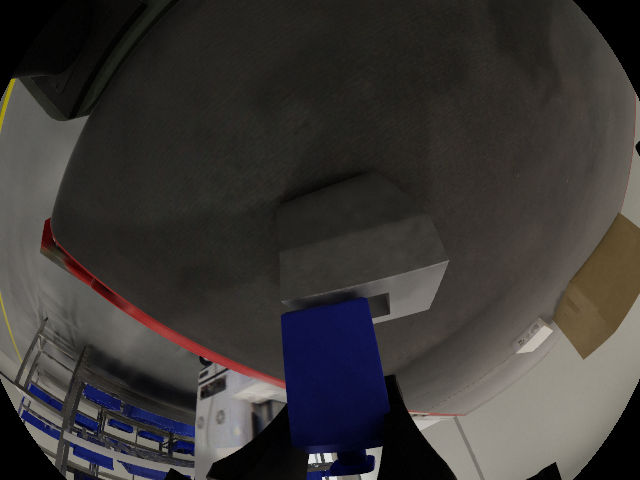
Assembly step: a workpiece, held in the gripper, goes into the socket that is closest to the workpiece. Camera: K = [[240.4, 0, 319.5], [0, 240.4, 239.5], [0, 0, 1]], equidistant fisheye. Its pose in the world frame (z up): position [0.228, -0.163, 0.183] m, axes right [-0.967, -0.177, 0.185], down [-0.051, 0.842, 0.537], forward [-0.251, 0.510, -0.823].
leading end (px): (331, 316)
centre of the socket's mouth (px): (354, 313)
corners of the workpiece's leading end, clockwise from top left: (280, 311), (365, 294), (370, 318), (306, 331)
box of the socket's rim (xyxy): [309, 292, 390, 327]
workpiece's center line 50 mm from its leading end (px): (343, 401)
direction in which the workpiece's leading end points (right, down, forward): [-0.12, -0.79, 0.60]
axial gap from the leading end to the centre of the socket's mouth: 5.4 mm
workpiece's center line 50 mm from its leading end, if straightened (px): (342, 401)
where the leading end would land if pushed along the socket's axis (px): (329, 308)
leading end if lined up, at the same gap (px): (356, 320)
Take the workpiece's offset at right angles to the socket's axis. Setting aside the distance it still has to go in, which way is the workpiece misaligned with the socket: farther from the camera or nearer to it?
Nearer
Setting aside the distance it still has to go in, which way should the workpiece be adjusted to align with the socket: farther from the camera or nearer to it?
Farther
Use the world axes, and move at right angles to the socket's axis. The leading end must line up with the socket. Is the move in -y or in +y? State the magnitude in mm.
+y, 10.7 mm
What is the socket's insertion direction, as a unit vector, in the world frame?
[0.00, -0.36, -0.93]
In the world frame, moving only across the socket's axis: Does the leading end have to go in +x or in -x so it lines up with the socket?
-x
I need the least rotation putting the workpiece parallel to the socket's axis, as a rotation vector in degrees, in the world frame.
[-1, 0, 0]
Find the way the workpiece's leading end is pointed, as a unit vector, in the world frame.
[0.01, -0.34, -0.94]
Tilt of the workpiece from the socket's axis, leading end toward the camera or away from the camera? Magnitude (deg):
away, 1°
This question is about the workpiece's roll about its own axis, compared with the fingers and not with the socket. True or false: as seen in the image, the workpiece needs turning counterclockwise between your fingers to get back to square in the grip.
True
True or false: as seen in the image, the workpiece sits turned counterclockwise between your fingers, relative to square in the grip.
False
